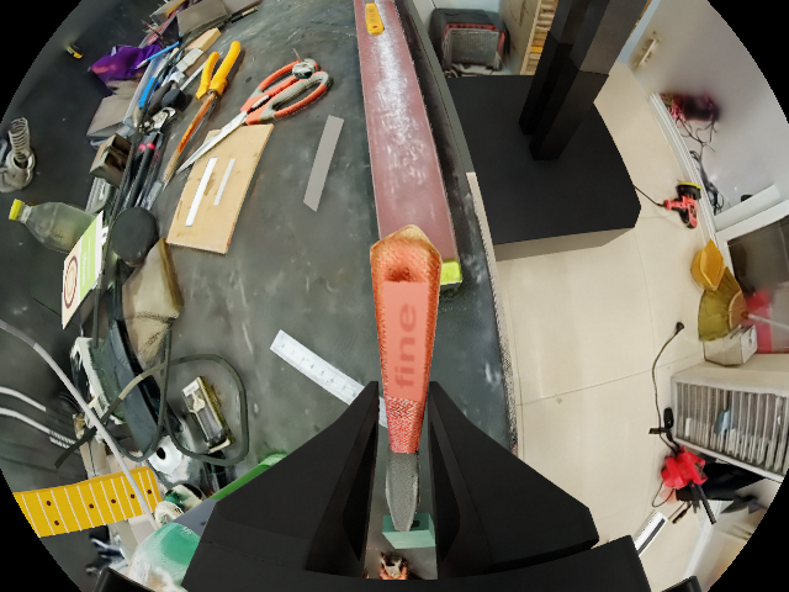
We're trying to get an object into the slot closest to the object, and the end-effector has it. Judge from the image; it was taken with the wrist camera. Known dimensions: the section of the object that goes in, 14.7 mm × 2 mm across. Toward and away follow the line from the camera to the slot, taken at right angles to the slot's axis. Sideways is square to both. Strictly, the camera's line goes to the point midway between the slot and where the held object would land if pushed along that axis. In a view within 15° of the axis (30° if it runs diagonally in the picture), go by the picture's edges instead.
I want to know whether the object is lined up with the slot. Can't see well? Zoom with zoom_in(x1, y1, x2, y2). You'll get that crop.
zoom_in(320, 462, 450, 592)
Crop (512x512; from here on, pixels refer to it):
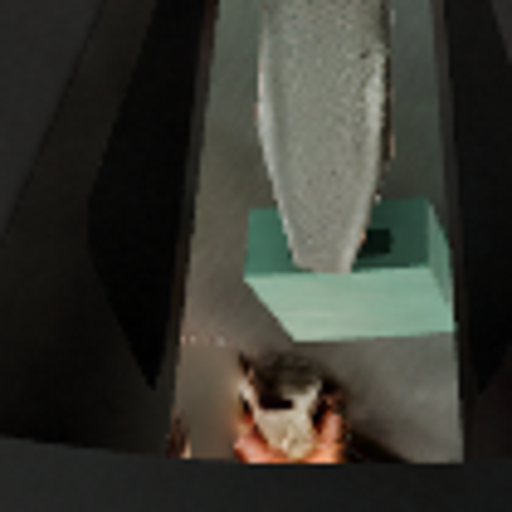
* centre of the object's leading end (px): [322, 268]
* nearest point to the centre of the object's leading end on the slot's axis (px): [335, 236]
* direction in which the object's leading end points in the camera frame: [0.01, 0.93, 0.38]
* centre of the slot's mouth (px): [340, 245]
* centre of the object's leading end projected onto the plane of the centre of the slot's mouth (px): [327, 277]
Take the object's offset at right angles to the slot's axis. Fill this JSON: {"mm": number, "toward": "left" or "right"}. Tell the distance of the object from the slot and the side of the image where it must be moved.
{"mm": 4.8, "toward": "right"}
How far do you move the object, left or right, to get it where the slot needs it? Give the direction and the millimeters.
4.8 mm right
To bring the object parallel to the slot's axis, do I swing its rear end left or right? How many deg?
left, 12°
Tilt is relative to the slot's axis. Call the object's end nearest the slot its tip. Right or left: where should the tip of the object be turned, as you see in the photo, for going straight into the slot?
right
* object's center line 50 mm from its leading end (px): [326, 136]
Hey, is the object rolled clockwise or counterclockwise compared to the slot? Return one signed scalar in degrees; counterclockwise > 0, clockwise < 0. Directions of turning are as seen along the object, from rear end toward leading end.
-10
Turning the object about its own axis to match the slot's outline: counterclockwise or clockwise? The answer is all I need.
counterclockwise
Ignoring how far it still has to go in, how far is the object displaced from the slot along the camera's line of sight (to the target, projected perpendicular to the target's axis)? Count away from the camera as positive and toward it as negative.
-4.6 mm
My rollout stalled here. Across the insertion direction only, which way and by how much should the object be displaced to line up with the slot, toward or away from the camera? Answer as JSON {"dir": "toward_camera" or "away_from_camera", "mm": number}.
{"dir": "away_from_camera", "mm": 4.6}
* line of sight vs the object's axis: 22°
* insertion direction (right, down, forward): [0.23, 0.90, 0.38]
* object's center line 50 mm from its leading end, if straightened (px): [242, 143]
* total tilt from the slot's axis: 13°
